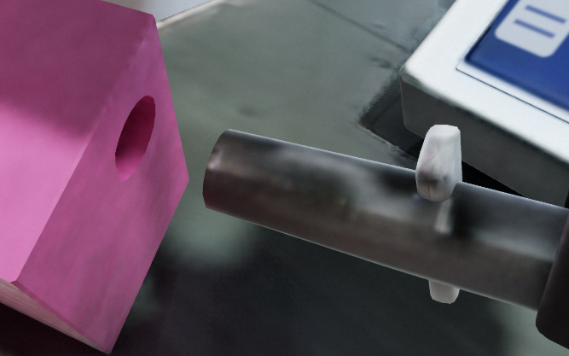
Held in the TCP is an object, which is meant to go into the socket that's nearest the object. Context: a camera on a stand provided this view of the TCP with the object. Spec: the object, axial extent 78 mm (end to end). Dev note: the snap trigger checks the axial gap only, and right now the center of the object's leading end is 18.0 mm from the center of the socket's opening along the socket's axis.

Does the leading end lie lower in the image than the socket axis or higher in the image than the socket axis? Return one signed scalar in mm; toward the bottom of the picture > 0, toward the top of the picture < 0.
0
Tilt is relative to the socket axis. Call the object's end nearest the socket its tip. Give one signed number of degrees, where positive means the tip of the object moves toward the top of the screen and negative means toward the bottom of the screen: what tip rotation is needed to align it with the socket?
4
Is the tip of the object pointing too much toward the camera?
No
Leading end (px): (218, 168)
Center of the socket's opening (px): (135, 138)
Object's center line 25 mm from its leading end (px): (349, 204)
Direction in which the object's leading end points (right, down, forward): [-0.86, -0.23, 0.46]
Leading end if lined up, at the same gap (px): (218, 168)
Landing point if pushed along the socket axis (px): (134, 139)
